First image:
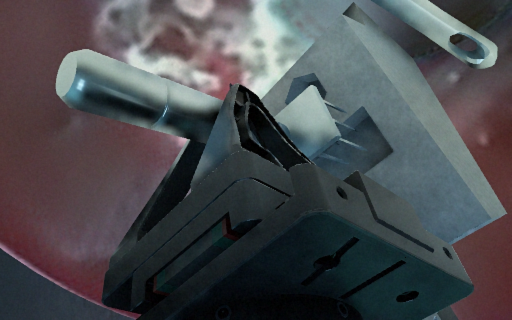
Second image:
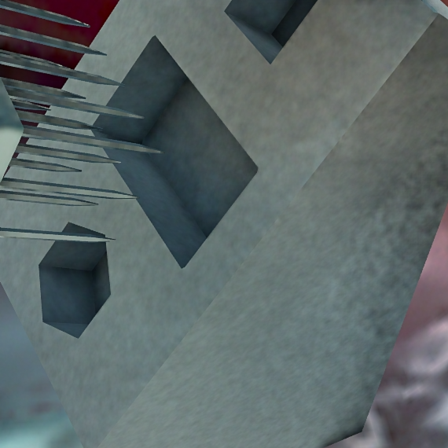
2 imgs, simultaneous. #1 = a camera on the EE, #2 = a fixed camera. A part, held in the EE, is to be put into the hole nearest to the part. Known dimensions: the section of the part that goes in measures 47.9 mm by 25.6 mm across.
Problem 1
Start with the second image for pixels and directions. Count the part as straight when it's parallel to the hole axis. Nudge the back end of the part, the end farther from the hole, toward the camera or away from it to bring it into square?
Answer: Toward the camera
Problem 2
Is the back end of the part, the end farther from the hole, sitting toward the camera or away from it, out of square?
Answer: Away from it
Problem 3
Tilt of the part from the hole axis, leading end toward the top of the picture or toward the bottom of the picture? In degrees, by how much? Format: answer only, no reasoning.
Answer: 6° up
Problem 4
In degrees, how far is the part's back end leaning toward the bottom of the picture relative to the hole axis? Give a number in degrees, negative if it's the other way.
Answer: 6
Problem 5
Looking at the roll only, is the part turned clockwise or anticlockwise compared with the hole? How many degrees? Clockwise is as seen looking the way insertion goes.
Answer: 1° clockwise
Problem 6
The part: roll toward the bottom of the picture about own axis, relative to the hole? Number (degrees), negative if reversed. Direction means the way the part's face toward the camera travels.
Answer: 1
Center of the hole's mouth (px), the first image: [341, 157]
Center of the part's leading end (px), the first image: [322, 157]
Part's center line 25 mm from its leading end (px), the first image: [293, 147]
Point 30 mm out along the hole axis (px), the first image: [310, 156]
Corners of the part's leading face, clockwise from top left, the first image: [283, 162], [347, 112], [368, 150], [299, 199]
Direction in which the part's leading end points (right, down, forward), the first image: [0.68, 0.18, 0.71]
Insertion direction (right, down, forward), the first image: [0.67, 0.01, 0.74]
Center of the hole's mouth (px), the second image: [167, 147]
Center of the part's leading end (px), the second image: [102, 129]
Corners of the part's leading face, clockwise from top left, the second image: [89, 24], [165, 152], [116, 242], [49, 109]
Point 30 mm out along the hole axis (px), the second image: [58, 116]
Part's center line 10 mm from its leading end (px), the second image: [58, 121]
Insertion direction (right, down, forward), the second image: [0.54, 0.14, 0.83]
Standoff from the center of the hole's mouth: 19.0 mm
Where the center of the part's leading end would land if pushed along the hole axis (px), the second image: [168, 147]
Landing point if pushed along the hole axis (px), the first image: [341, 157]
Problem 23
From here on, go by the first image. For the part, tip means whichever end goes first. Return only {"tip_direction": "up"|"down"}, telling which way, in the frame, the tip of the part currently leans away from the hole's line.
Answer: {"tip_direction": "down"}
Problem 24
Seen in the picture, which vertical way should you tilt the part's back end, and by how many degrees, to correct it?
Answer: Down, 10°
